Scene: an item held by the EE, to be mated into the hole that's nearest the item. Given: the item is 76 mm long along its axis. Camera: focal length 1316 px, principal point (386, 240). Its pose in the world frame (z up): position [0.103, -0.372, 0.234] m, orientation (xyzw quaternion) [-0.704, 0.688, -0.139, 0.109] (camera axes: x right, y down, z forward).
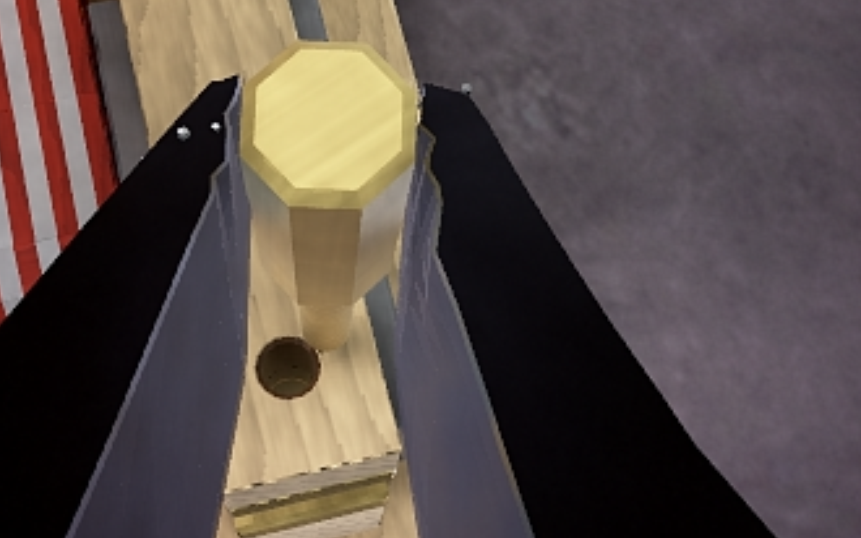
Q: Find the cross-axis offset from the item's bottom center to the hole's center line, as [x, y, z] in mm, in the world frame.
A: [-4.7, 4.4, 0.0]
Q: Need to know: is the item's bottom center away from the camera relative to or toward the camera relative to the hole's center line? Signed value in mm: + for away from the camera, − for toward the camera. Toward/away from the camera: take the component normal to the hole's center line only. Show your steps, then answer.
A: Bottom at (325, 328), hole at (288, 367)
Gap along the axis ≈ 0.8 mm
Pushed straight in, it lands at (325, 330)
Its miss has a component of 35.1 px away from the camera
Scale that way ≈ 8.02 px/mm
Offset = 35.1 / 8.02 = 4.4 mm
=> +4.4
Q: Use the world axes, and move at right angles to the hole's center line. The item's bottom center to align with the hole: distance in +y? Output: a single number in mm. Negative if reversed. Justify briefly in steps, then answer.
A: Move right ≈ -4.7 mm, along [0.07, -1.00, 0.00]
Move away from the camera ≈ -4.4 mm, along [1.00, 0.07, 0.00]
y: -4.7 × -1.0 + -4.4 × 0.07 = 4.4 mm
=> +4.4
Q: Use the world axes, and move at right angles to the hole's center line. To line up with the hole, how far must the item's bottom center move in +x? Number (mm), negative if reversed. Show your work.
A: Move right ≈ -4.7 mm, along [0.07, -1.00, 0.00]
Move away from the camera ≈ -4.4 mm, along [1.00, 0.07, 0.00]
x: -4.7 × 0.07 + -4.4 × 1.0 = -4.7 mm
=> -4.7
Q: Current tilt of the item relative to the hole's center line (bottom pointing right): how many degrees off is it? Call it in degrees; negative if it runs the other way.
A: 0
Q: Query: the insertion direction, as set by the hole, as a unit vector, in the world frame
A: [0.00, 0.00, -1.00]
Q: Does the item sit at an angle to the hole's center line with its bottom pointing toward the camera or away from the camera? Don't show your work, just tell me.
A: Away
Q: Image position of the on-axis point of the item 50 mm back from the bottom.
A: (327, 221)
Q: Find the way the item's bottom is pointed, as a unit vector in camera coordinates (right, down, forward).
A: [-0.05, 0.24, 0.97]
